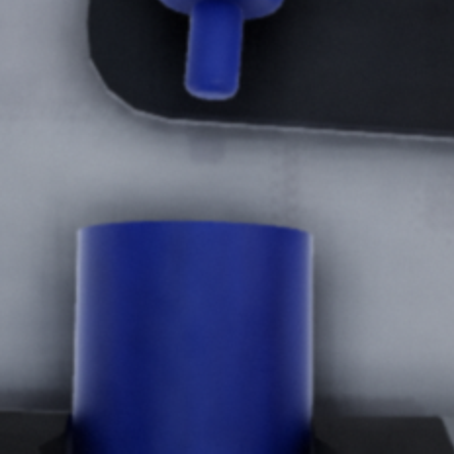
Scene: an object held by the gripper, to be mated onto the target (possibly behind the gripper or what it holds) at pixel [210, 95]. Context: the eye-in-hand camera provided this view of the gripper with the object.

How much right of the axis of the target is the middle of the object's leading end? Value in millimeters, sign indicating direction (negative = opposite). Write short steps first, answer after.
Leading end at (194, 234), target at (210, 95)
Gap along the axis ≈ 10.9 mm
Pushed straight on, it lands at (203, 103)
Its miss has a component of 6.6 px left
Scale that way ≈ 11.99 px/mm
Offset = 6.6 / 11.99 = 0.6 mm
Final answer: -0.6
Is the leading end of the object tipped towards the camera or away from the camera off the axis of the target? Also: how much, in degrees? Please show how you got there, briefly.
If it were straight, the object would be seen about 85° from end-on
It's seen about 84° from end-on
Its back end leans 85 - 84 = 1° towards the camera, so its leading end points away from the camera
Final answer: 1° away
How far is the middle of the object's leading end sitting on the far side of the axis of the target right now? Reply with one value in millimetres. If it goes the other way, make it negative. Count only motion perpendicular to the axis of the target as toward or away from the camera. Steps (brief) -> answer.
Leading end at (194, 234), target at (210, 95)
Gap along the axis ≈ 10.9 mm
Pushed straight on, it lands at (203, 103)
Its miss has a component of 7.9 px away from the camera
Scale that way ≈ 2.58 px/mm
Offset = 7.9 / 2.58 = 3.1 mm
Final answer: 3.1
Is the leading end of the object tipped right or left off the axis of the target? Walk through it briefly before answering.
Leading end at (194, 234)
10 mm back along its center line: (193, 366)
If it were straight, that would be at (186, 365)
The difference has a component of 6.9 px right
At about 12.79 px/mm, that's 6.9 / 12.79 = 0.5 mm
Its back end leans asin(0.5 / 10) = 3° that way, so its leading end points left
Final answer: left
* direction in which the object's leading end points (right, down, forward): [0.02, -0.94, 0.35]
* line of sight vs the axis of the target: 77°
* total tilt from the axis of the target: 3°
